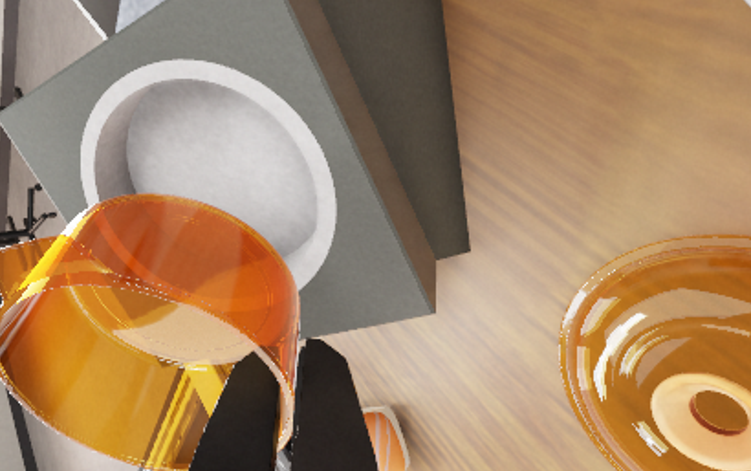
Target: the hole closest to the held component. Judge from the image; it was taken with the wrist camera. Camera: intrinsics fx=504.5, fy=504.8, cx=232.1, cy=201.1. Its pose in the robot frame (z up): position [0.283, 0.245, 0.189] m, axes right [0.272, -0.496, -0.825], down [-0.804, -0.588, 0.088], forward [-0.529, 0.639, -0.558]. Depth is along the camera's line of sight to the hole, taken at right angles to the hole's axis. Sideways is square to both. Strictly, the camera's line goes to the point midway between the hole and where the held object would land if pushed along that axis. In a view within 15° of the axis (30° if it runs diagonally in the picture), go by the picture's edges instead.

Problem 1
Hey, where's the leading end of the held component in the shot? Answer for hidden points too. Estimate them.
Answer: (177, 289)

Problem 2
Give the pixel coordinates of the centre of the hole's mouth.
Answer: (198, 199)

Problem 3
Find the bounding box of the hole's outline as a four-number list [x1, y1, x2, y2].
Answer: [94, 79, 317, 299]

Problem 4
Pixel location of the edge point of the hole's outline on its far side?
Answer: (144, 267)

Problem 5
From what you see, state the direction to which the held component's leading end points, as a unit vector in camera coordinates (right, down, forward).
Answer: [0.19, -0.58, 0.79]

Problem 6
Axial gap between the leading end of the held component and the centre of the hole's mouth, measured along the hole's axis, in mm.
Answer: 22 mm

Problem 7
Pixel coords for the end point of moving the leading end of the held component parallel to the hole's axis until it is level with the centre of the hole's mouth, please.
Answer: (203, 254)

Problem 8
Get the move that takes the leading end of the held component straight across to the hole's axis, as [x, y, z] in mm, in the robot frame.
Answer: [21.0, 6.0, 4.7]

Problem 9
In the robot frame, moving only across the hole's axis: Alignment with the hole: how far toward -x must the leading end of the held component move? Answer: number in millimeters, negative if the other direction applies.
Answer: -21

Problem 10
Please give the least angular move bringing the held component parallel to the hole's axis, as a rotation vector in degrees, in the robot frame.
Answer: [-11, 5, 4]

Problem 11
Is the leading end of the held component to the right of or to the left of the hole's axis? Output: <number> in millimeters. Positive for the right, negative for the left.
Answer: 14

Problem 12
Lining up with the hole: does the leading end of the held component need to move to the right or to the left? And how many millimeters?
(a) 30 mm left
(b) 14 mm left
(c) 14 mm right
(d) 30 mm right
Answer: b

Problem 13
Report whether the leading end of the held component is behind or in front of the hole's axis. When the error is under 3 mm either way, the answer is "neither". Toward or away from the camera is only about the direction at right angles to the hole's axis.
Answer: behind

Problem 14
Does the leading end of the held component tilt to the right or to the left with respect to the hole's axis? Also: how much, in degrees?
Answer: left, 12°

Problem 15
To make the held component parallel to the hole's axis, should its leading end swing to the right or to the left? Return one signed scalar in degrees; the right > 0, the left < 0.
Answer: 12

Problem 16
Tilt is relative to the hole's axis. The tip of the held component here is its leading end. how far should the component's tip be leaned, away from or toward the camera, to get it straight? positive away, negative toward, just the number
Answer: +2°

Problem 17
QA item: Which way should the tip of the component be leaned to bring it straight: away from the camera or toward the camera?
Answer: The tip should be leaned 2° away from the camera.

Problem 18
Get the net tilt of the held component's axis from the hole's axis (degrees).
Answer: 13°
